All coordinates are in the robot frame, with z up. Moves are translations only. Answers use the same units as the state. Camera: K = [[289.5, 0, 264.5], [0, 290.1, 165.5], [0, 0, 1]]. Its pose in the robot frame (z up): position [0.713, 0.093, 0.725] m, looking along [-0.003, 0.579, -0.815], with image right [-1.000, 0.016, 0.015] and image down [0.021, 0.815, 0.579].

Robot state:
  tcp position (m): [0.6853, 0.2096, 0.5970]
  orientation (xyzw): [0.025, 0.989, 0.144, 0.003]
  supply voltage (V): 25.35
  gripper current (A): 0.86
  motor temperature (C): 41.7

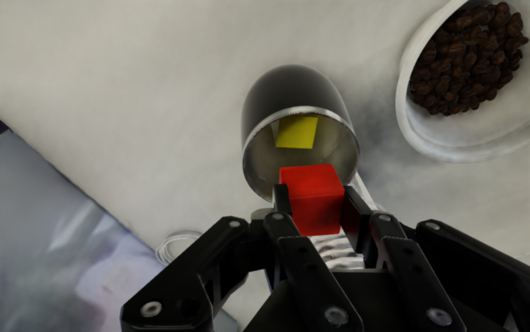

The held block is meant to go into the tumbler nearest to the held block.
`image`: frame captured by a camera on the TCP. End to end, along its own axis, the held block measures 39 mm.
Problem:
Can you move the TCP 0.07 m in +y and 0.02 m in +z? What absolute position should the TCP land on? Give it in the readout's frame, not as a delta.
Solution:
[0.6853, 0.2796, 0.6170]
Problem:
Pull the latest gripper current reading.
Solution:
0.86 A
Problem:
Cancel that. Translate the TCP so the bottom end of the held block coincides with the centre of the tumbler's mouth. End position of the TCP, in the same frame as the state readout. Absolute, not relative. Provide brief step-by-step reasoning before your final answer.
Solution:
Now at [0.6853, 0.2096, 0.5970]
Move by [0.0022, -0.0114, -0.0047]
x: 0.6853 + 0.0022 = 0.6875
y: 0.2096 - 0.0114 = 0.1982
z: 0.5970 - 0.0047 = 0.5923
Answer: [0.6875, 0.1982, 0.5923]
